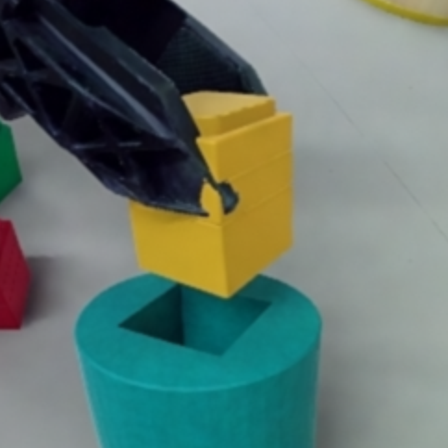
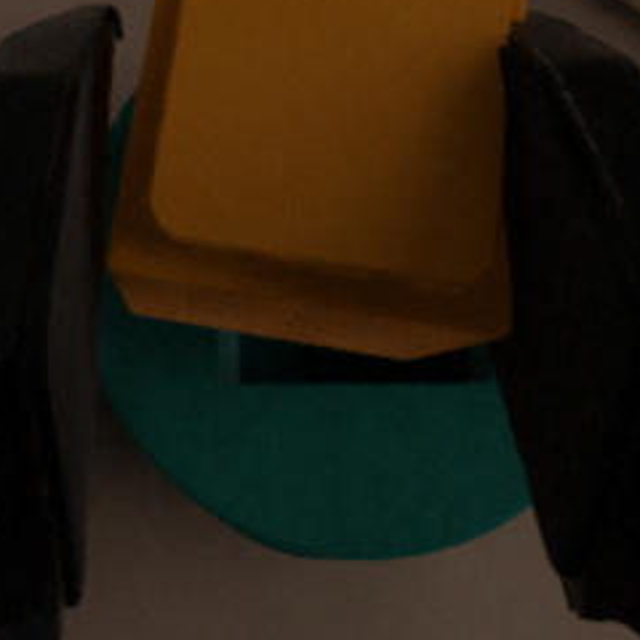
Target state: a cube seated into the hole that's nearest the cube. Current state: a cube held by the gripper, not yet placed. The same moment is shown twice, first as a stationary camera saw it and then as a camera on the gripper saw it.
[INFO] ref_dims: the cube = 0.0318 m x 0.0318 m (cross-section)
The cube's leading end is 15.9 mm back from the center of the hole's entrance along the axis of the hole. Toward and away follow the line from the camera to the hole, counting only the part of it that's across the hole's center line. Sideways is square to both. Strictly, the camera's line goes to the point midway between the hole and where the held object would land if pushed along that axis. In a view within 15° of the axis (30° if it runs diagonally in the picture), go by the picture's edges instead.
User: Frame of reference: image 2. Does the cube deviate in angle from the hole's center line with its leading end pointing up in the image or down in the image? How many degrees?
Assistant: Up, 1°
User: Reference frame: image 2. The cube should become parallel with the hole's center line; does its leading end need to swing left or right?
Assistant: Right
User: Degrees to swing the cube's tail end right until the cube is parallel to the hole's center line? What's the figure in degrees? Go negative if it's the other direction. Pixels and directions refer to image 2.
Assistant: -9
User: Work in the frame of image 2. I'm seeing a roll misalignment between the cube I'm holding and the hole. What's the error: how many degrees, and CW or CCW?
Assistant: 9° CW
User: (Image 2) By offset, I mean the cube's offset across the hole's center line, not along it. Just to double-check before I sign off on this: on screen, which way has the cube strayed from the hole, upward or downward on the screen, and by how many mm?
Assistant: Upward, 3.2 mm
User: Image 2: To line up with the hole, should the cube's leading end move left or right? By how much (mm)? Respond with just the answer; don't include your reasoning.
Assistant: Right, 6.4 mm
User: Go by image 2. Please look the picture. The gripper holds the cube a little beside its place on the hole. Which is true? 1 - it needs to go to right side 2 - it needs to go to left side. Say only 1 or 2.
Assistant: 1
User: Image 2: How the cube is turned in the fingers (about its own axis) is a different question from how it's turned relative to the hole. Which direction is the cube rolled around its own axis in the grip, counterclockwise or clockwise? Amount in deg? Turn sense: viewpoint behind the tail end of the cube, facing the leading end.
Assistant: Clockwise, 9°
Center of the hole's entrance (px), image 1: (197, 314)
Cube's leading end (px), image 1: (216, 256)
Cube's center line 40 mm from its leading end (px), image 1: (206, 113)
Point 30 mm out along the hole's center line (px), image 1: (194, 211)
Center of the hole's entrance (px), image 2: (346, 244)
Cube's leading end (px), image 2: (287, 195)
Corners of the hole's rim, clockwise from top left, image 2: (216, 122), (466, 113), (493, 382), (217, 383)
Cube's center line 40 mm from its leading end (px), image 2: (331, 101)
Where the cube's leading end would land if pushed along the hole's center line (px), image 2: (294, 220)
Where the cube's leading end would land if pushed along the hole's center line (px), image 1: (217, 307)
